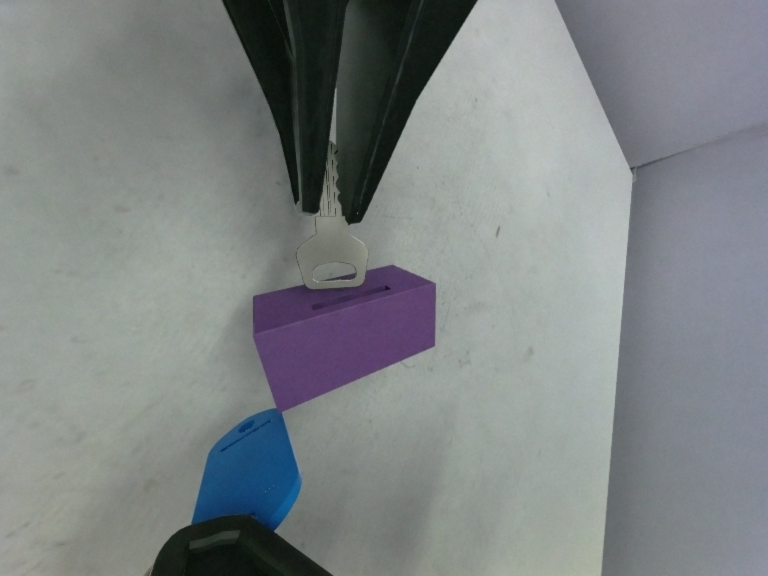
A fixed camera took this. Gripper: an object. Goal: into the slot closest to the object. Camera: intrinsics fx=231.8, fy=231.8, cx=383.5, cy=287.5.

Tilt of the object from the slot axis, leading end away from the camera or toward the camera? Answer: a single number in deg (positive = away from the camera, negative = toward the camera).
-12

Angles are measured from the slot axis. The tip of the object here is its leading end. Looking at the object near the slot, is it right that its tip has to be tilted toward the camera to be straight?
No

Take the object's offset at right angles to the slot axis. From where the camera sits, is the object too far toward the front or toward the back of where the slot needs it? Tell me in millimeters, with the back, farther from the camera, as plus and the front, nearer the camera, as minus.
+7 mm

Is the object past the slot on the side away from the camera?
Yes

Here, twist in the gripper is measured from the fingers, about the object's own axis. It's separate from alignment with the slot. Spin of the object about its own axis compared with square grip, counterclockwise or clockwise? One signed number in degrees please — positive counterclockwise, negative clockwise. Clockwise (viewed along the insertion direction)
-15

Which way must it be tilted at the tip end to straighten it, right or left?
right

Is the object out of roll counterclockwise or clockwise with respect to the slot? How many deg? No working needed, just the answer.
Clockwise, 12 degrees

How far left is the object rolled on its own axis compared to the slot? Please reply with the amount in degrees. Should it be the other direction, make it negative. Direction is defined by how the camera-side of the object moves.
+12

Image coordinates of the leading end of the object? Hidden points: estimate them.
(335,288)

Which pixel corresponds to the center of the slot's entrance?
(352,296)

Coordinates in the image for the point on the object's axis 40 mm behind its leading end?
(328,172)

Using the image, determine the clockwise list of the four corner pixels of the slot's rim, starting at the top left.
(310,305), (385,285), (391,289), (313,310)

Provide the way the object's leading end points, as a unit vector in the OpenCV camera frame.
[0.03, 0.99, 0.15]

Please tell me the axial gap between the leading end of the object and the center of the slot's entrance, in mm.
1 mm

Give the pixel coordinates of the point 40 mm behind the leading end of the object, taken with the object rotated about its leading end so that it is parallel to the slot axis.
(315,165)

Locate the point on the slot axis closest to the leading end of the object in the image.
(352,293)

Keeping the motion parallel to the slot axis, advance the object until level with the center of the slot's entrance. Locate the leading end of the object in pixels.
(336,291)
